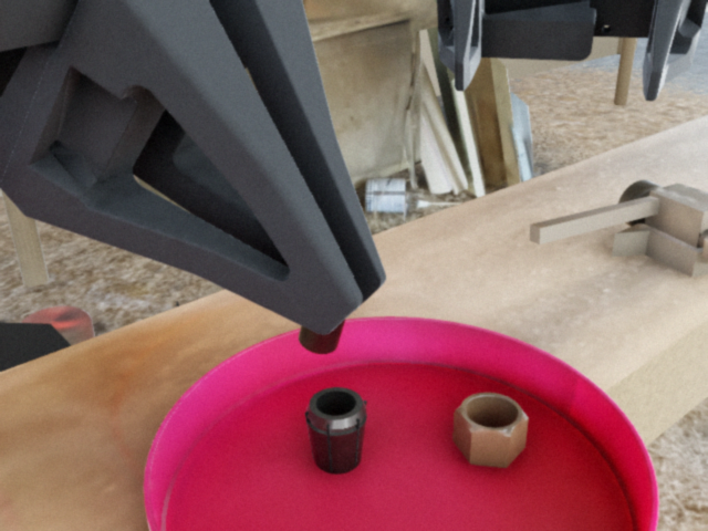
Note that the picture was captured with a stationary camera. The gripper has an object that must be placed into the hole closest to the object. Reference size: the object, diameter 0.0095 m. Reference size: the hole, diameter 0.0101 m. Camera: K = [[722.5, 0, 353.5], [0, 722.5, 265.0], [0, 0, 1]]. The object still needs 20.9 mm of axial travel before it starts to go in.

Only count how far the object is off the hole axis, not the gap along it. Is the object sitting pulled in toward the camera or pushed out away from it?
Pulled in toward the camera, 3.7 mm.

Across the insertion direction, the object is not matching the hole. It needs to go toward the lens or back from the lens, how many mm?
Back from the lens, 3.7 mm.
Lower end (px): [318, 341]

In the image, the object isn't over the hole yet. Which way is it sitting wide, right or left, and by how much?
Left, 3.8 mm

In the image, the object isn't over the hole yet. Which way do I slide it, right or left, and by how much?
Right, 3.8 mm
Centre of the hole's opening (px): [336, 403]
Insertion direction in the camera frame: [0.02, 0.90, 0.44]
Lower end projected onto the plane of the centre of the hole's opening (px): [321, 412]
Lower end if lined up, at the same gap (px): [333, 332]

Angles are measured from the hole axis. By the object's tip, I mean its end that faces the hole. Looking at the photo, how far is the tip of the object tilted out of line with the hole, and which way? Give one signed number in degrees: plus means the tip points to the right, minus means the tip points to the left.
-14°

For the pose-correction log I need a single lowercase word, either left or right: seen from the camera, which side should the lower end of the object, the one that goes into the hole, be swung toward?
right
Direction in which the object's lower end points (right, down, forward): [-0.23, 0.80, 0.55]
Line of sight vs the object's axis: 50°

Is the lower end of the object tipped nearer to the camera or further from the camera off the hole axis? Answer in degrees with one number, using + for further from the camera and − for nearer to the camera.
10
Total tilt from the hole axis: 17°
